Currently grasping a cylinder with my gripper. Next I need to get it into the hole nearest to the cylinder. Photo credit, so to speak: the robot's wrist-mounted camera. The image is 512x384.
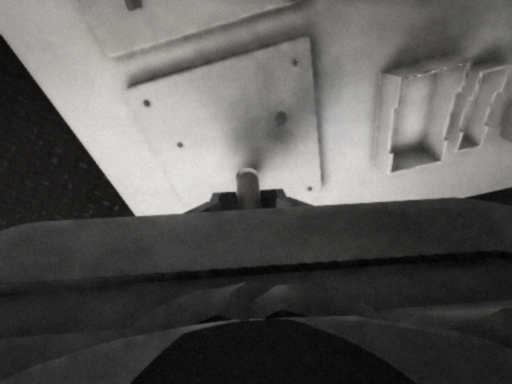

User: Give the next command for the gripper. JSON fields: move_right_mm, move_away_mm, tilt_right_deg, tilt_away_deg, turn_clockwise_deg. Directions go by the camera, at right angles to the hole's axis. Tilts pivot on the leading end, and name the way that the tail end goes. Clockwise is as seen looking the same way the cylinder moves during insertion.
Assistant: {"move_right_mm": 0.0, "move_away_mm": 1.6, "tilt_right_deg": 1, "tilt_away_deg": -2, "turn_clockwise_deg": 0}
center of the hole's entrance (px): [247, 178]
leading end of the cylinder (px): [247, 180]
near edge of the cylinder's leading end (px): [247, 171]
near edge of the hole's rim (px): [246, 167]
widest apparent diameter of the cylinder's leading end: 22 px
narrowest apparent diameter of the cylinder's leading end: 18 px
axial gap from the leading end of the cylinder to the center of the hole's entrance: 7 mm
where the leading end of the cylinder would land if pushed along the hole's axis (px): [247, 176]
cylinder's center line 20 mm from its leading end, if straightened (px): [249, 197]
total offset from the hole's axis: 2 mm
